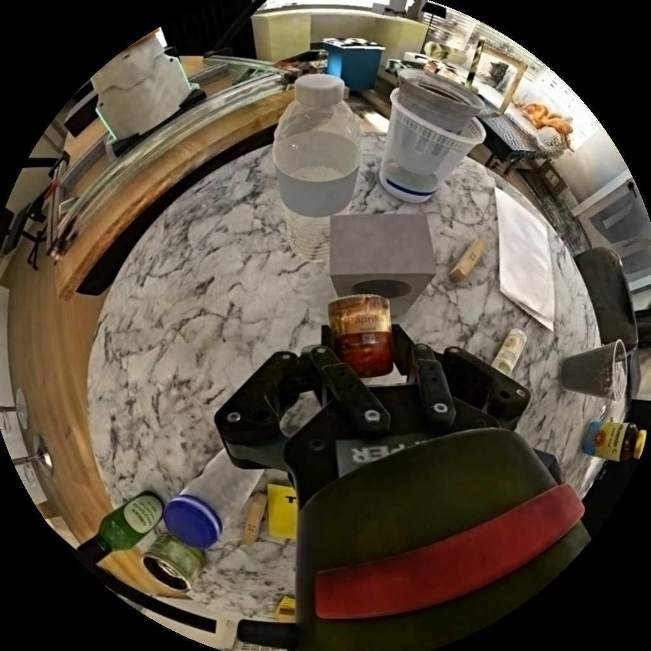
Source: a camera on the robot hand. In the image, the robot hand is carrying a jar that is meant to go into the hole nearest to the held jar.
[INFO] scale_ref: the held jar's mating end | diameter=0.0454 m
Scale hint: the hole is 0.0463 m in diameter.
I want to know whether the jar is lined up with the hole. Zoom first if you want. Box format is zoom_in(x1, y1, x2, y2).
zoom_in(230, 230, 440, 440)
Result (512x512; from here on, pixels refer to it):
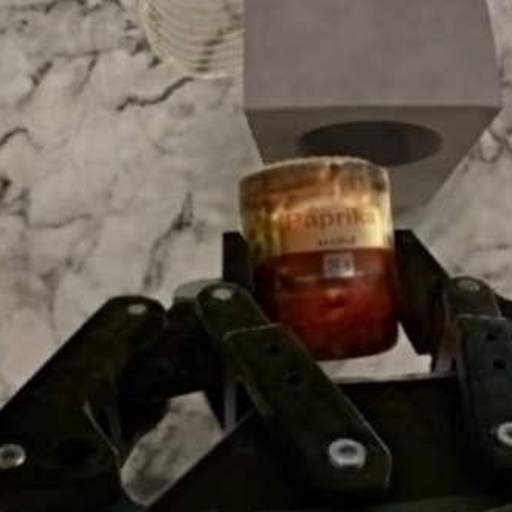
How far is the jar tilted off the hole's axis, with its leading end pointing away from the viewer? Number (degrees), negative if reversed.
-3
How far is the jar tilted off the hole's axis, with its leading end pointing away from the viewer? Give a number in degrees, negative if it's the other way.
-3
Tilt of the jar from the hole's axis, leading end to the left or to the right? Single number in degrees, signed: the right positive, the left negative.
-4
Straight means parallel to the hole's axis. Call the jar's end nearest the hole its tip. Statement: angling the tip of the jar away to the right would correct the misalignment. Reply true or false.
true
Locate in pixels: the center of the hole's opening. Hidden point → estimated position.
[368, 147]
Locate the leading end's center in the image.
[311, 170]
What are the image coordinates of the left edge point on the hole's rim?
[291, 149]
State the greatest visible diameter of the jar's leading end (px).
129
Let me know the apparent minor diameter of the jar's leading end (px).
30
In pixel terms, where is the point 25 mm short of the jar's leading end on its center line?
[318, 253]
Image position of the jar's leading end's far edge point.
[314, 183]
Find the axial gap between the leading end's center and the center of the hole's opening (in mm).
7.2
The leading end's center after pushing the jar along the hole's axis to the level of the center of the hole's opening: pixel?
[310, 147]
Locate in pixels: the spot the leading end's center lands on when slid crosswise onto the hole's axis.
[369, 170]
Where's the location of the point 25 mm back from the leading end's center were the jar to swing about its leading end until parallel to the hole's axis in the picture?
[311, 253]
